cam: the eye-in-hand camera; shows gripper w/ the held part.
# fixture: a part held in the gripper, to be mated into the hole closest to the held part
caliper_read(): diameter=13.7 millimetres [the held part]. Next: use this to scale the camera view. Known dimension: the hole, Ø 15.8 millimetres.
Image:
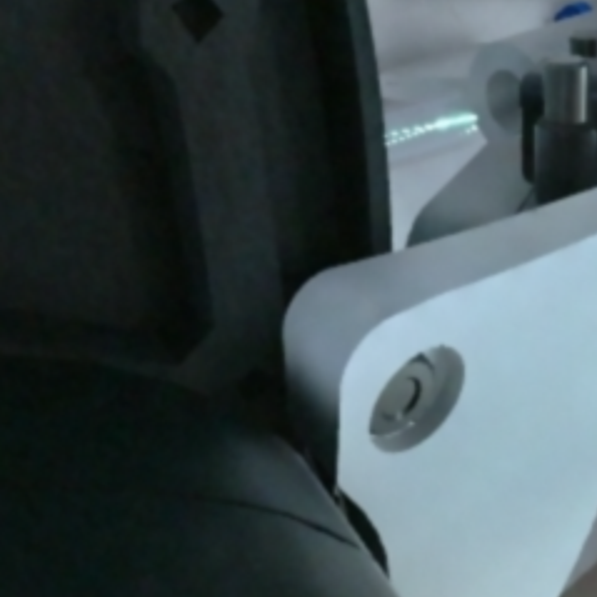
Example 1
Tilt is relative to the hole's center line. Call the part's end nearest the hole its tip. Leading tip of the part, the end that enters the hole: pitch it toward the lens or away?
Away
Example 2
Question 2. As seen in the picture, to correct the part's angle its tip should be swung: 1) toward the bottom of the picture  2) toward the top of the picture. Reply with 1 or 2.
2
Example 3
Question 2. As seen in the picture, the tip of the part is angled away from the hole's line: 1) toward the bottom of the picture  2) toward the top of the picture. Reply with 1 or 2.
1
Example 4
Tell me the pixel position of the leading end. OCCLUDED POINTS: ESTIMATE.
(459, 118)
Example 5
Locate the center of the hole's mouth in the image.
(507, 100)
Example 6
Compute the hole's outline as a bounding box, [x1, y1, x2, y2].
[485, 69, 529, 131]
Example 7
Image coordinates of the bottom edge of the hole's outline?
(517, 130)
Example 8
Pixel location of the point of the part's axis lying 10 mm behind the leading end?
(428, 128)
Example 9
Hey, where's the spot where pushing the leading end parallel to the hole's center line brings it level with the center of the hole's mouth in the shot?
(509, 99)
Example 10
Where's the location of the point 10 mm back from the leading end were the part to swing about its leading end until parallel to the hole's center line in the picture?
(431, 129)
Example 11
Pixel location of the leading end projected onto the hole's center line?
(457, 120)
